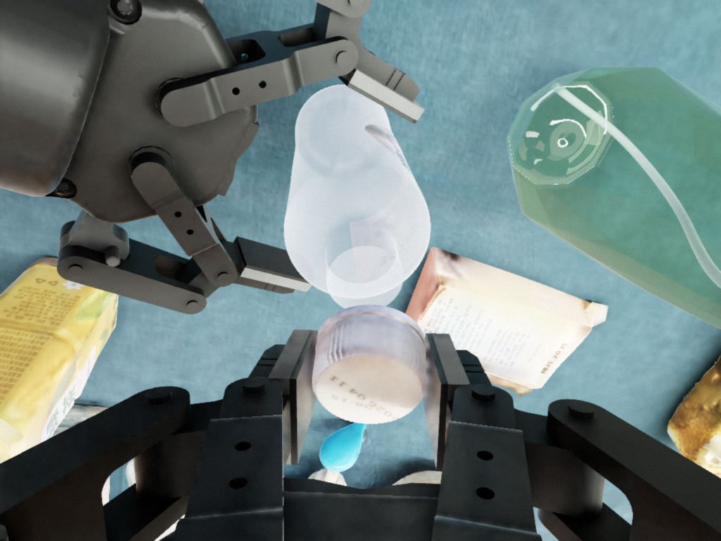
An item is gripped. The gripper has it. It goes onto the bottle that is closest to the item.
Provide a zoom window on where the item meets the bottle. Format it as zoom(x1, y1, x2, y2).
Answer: zoom(260, 190, 480, 410)
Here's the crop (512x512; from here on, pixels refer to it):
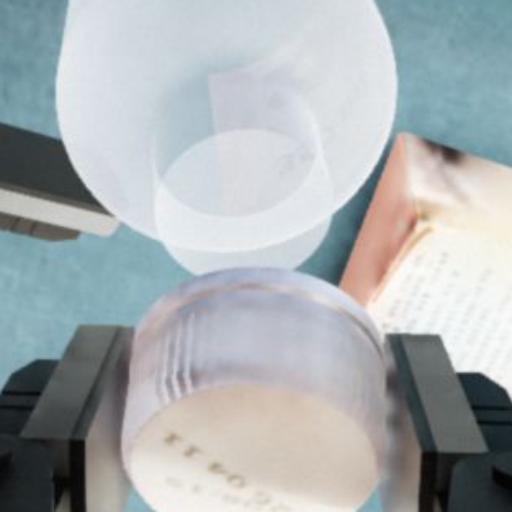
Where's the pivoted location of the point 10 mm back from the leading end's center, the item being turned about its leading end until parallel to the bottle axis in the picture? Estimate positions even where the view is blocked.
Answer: (266, 410)
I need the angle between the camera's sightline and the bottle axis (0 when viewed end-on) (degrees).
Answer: 31
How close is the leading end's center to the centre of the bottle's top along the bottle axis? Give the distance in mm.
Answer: 19 mm
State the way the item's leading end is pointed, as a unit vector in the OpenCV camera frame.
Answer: [0.04, -0.61, 0.79]
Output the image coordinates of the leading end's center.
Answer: (257, 360)
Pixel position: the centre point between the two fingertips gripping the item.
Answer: (256, 419)
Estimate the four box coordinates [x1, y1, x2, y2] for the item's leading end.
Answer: [131, 266, 383, 442]
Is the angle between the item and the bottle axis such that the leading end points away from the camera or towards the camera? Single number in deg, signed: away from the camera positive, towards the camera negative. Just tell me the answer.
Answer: -7
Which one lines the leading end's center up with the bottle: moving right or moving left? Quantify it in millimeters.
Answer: 2 mm right
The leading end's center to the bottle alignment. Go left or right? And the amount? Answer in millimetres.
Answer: 2 mm right
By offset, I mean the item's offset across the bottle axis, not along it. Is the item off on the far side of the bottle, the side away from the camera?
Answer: Yes
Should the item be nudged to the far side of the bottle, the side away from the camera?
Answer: No
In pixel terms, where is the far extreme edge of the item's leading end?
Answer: (274, 442)
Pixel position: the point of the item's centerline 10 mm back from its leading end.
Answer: (255, 419)
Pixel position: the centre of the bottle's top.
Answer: (244, 209)
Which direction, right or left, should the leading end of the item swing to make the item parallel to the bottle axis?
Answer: left
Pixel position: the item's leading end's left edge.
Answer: (133, 369)
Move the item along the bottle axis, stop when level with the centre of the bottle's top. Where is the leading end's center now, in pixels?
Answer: (243, 280)
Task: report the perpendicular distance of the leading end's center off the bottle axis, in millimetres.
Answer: 12
